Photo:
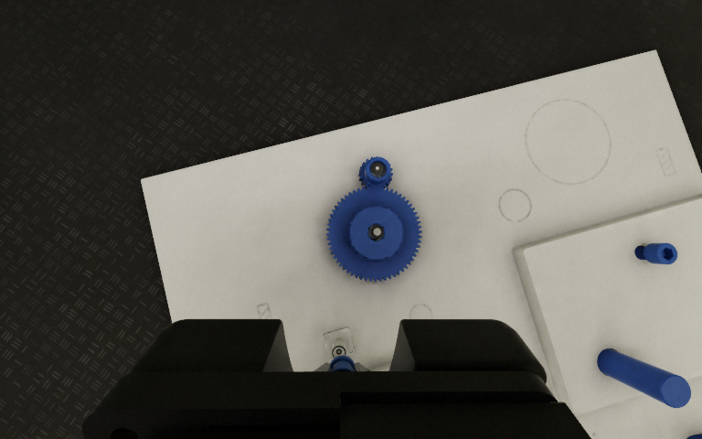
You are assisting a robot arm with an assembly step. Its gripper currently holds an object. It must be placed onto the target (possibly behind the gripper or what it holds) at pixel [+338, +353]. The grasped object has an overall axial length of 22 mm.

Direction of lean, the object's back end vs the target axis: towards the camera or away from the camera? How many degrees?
1.1° towards

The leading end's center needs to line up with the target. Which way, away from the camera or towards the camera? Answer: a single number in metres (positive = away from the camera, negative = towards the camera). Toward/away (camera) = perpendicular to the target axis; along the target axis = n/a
-0.0021

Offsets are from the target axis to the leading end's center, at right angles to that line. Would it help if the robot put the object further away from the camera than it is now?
No

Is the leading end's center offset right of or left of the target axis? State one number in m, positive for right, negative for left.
+0.0020
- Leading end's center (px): (342, 369)
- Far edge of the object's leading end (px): (342, 383)
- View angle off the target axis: 20.1°
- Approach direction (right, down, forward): [-0.03, 0.08, 1.00]
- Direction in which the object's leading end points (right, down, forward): [-0.03, 0.10, 0.99]
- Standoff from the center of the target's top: 0.0170 m
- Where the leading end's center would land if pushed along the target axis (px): (342, 356)
